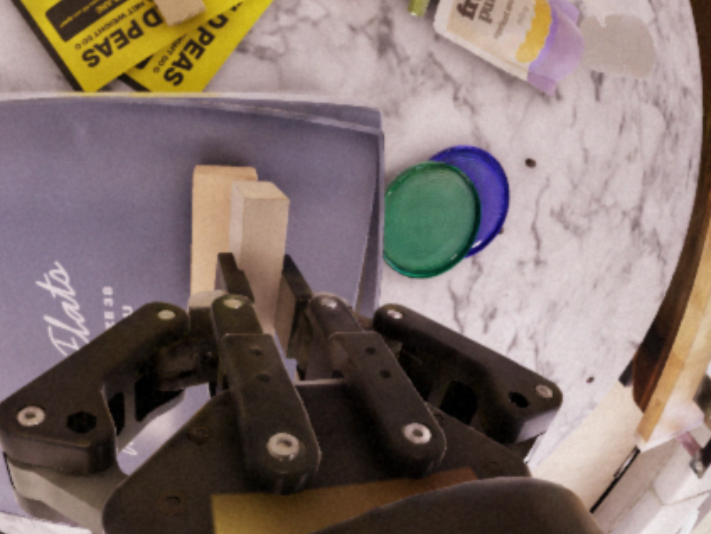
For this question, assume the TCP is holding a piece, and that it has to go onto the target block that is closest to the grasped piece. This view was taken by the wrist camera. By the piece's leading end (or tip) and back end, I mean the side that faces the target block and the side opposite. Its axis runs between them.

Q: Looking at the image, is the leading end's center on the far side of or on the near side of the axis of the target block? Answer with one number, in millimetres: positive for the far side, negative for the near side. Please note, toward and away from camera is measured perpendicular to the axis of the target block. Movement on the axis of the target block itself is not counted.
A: -2
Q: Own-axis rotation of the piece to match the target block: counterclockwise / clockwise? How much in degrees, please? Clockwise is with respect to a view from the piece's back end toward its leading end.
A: 1° counterclockwise
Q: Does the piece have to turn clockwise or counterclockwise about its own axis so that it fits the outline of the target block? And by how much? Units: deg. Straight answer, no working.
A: 1° counterclockwise
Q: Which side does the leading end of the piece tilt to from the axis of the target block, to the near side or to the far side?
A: far side
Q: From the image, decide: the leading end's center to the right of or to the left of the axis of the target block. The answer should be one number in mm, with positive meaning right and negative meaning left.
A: 10
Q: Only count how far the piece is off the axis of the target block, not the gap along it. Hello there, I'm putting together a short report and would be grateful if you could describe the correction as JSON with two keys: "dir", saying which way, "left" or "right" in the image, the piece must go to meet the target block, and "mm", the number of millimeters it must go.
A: {"dir": "left", "mm": 10}
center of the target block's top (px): [221, 261]
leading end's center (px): [245, 277]
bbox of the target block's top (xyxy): [188, 172, 258, 337]
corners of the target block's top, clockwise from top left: [192, 172], [258, 175], [245, 337], [188, 334]
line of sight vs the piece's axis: 26°
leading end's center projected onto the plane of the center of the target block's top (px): [244, 258]
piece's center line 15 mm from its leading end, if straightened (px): [246, 295]
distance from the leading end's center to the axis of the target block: 10 mm
